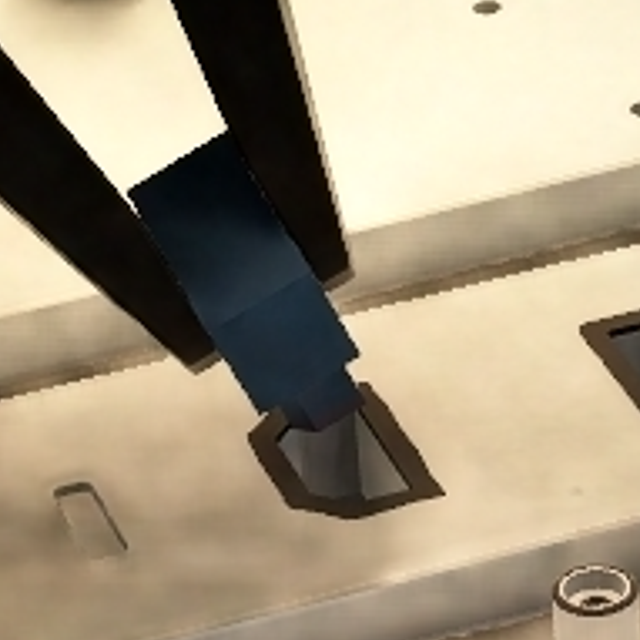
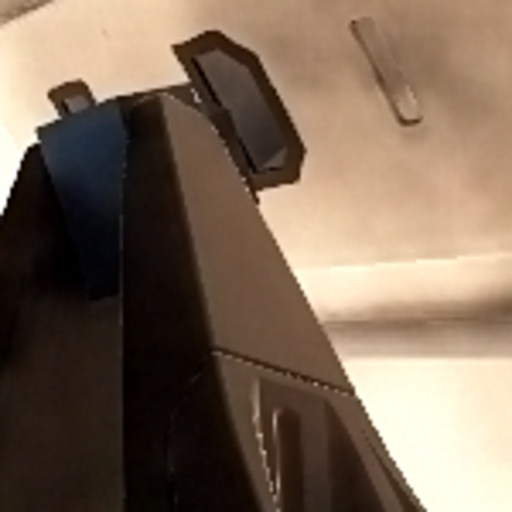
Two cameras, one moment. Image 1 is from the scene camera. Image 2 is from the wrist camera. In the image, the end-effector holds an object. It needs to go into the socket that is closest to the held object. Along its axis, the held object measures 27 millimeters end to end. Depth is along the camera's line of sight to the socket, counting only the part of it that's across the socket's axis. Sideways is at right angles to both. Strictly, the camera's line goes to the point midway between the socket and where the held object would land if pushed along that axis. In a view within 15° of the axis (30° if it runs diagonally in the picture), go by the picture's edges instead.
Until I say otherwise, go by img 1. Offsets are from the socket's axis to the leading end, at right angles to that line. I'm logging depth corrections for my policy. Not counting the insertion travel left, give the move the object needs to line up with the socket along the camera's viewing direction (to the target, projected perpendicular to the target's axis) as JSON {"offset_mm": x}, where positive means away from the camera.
{"offset_mm": -2}
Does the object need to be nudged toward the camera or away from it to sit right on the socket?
Toward it
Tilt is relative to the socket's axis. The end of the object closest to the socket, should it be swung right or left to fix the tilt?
It should be swung left.
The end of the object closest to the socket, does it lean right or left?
It leans right.
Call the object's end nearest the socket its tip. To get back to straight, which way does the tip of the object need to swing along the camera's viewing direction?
Toward the camera
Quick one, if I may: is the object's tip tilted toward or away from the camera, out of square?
Away
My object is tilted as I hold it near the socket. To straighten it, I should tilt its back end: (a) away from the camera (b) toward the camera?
a
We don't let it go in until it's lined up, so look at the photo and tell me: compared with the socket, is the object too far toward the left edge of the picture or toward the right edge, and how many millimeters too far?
Toward the left edge, 3 mm
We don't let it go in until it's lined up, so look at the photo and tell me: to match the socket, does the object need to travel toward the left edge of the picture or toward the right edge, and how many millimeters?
Toward the right edge, 3 mm
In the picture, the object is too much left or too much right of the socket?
Too much left
